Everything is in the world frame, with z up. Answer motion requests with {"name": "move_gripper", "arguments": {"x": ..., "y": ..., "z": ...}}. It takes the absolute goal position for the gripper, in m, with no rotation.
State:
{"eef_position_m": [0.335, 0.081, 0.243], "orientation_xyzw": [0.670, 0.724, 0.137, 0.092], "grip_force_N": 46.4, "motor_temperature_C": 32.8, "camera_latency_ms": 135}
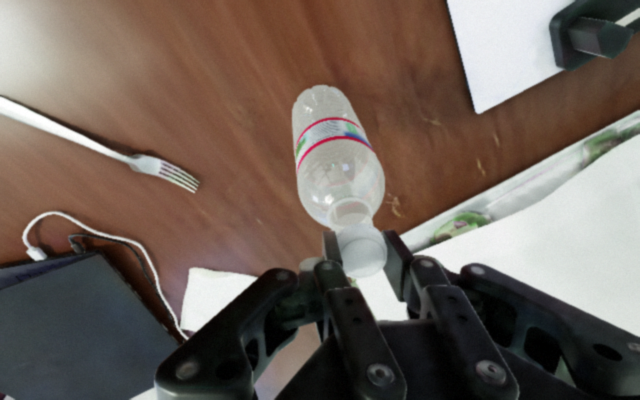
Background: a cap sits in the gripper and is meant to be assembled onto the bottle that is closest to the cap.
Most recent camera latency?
135 ms
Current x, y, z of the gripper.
[0.335, 0.081, 0.243]
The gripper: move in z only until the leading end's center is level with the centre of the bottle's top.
{"name": "move_gripper", "arguments": {"x": 0.335, "y": 0.081, "z": 0.226}}
